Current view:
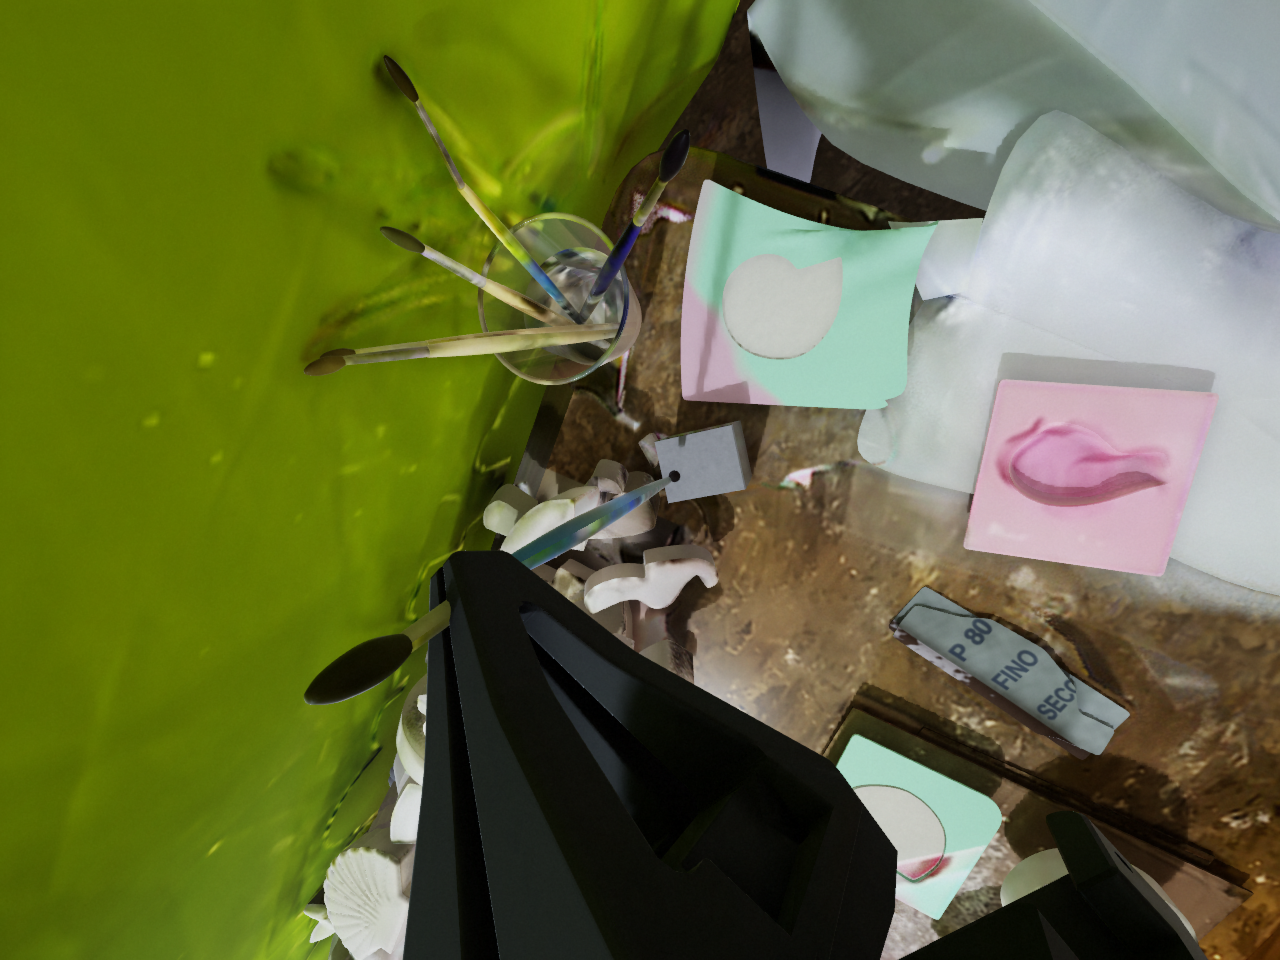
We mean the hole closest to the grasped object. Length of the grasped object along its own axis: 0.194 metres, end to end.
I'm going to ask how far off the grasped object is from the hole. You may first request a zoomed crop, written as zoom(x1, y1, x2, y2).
zoom(620, 430, 720, 530)
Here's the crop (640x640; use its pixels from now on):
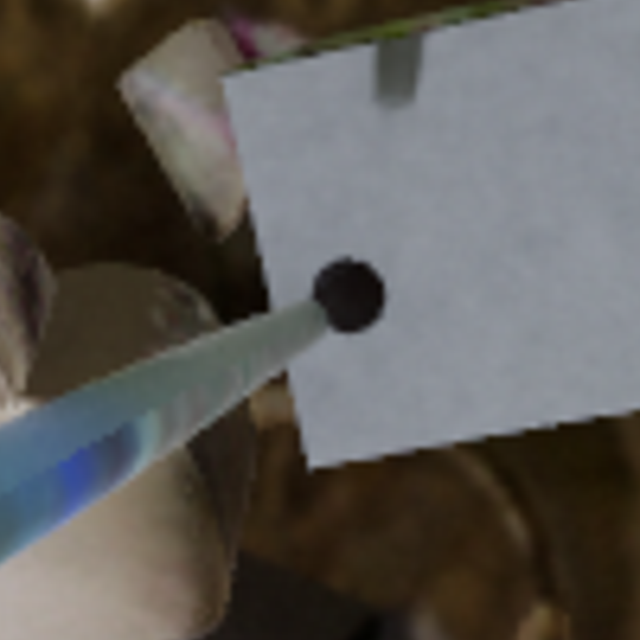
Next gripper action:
It's lined up and straight, so slide it straight in.
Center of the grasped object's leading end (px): (306,322)
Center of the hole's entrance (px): (348,296)
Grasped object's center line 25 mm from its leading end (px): (225,370)
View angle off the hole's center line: 15°
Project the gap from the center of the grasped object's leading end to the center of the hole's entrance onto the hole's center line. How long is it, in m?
Hard to tell from nearly end-on: probably 0.0000 to 0.0220 m. A look from the side would help.
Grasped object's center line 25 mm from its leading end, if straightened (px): (224,377)
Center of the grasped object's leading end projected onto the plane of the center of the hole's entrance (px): (353,290)
